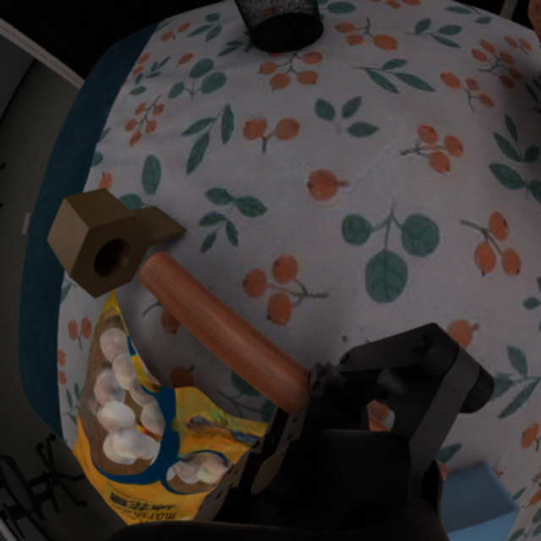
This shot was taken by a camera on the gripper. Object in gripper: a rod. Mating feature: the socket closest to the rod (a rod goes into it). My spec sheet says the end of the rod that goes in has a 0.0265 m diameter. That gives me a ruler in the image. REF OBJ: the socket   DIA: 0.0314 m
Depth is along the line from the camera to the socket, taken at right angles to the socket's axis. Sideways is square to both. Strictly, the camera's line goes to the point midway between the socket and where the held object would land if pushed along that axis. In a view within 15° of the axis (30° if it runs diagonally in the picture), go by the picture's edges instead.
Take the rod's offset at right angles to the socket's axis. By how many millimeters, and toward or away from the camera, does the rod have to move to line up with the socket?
1.6 mm toward the camera.
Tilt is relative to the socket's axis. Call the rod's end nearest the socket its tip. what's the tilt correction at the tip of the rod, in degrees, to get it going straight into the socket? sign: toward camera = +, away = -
-7.5°
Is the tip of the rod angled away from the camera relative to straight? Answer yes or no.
no
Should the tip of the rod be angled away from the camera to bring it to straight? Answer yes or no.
yes
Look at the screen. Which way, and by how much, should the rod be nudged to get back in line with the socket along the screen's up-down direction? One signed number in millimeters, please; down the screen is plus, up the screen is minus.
+15.8 mm
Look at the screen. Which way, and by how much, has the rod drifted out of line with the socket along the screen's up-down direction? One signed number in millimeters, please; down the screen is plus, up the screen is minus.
-15.8 mm
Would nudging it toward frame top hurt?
Yes
